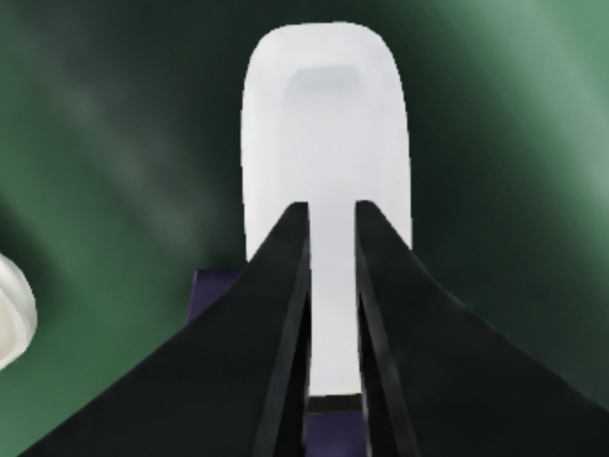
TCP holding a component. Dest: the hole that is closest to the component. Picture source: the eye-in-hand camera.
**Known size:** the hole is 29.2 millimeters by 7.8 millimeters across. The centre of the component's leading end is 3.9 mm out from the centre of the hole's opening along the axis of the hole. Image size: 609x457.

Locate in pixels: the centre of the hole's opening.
(335, 399)
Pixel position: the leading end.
(333, 392)
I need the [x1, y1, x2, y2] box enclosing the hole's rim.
[259, 384, 409, 413]
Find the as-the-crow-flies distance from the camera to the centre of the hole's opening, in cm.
13.9 cm
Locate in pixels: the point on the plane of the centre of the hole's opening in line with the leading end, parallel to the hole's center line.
(333, 408)
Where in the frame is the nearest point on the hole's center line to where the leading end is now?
(335, 383)
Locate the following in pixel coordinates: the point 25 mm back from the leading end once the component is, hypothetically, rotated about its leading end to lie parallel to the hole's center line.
(331, 277)
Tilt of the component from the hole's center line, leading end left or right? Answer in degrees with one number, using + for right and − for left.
1
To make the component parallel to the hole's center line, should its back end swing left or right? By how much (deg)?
1° right
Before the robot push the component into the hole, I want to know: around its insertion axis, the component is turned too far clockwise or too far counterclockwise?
Too far clockwise
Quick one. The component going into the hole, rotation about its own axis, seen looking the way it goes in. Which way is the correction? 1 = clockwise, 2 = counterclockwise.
2
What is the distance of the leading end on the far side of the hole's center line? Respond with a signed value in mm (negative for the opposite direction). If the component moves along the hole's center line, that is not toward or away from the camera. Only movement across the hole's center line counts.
-3
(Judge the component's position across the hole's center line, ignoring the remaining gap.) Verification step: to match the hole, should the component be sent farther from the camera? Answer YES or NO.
YES
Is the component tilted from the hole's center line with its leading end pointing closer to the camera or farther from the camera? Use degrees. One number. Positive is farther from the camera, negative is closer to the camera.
-4
